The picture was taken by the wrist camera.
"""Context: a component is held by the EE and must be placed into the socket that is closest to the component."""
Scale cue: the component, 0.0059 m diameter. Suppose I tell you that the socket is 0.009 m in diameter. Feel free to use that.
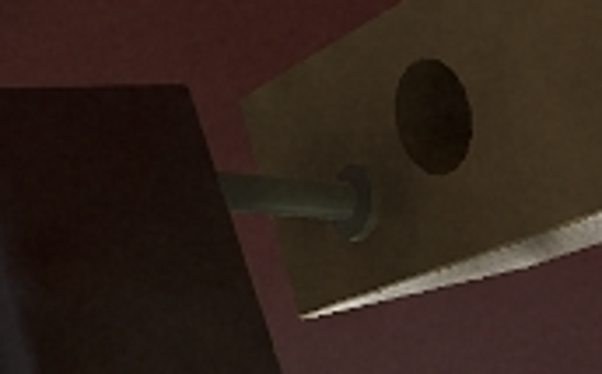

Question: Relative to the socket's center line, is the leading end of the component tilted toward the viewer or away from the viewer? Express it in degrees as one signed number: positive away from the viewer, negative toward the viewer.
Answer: -2
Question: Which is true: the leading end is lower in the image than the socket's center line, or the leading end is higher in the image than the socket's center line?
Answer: lower
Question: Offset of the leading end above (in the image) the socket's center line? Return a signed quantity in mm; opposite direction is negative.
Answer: -5
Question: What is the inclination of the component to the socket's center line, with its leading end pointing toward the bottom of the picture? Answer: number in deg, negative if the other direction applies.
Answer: 14
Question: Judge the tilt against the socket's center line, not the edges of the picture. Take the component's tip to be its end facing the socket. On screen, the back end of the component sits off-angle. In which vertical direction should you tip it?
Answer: Down
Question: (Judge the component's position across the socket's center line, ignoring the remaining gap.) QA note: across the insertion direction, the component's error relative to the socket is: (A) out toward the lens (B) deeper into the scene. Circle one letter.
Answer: B
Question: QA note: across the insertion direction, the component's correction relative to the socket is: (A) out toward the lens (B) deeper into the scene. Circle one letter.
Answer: A
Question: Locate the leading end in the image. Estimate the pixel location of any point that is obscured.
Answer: x=359, y=202
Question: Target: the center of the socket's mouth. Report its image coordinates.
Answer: x=432, y=117
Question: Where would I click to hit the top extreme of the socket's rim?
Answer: x=420, y=58
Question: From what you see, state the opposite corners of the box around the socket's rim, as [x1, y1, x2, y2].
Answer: [394, 57, 471, 176]
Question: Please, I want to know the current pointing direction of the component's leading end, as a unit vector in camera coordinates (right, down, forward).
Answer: [0.91, 0.07, 0.40]
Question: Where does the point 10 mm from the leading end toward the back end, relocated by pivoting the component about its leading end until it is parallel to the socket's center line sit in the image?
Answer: x=254, y=223
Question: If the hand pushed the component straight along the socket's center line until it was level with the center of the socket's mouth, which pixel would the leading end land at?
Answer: x=397, y=194
